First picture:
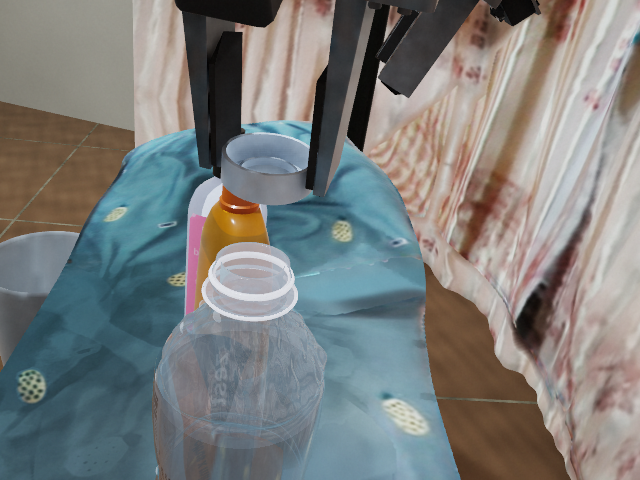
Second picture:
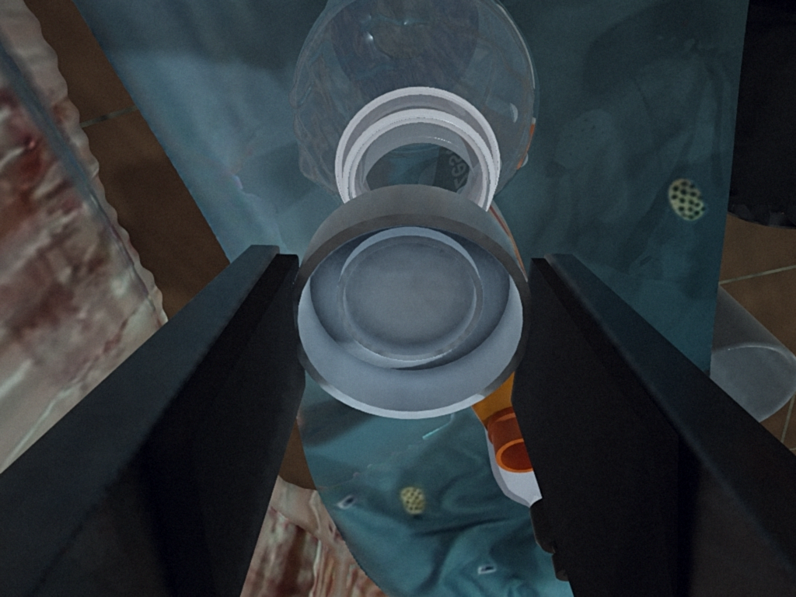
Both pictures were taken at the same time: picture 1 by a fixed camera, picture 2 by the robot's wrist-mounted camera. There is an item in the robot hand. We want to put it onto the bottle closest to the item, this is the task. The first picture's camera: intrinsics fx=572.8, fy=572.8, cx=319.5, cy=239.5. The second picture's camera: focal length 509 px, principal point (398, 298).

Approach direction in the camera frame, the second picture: [0.00, -0.60, 0.80]
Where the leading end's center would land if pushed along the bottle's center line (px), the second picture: (405, 189)
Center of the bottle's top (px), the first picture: (253, 260)
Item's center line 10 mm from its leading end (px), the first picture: (269, 158)
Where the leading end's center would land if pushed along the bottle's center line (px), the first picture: (258, 265)
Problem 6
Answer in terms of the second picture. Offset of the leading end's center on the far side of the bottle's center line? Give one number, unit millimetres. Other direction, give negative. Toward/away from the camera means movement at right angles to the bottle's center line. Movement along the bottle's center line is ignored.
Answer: -3
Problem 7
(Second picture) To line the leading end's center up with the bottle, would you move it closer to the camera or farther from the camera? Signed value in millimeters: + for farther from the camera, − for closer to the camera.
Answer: 3
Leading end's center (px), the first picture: (267, 182)
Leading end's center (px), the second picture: (409, 286)
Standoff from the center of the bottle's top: 36 mm
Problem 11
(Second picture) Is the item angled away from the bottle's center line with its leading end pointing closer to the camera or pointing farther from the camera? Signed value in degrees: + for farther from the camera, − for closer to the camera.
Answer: 5.8
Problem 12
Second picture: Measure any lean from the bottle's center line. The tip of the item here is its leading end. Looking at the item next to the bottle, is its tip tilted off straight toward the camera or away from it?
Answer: Its tip is tilted off away from the camera.
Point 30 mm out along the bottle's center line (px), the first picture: (259, 193)
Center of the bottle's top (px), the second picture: (419, 200)
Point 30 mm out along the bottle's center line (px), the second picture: (426, 277)
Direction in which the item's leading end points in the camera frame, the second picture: [0.01, -0.51, 0.86]
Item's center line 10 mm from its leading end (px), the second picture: (409, 320)
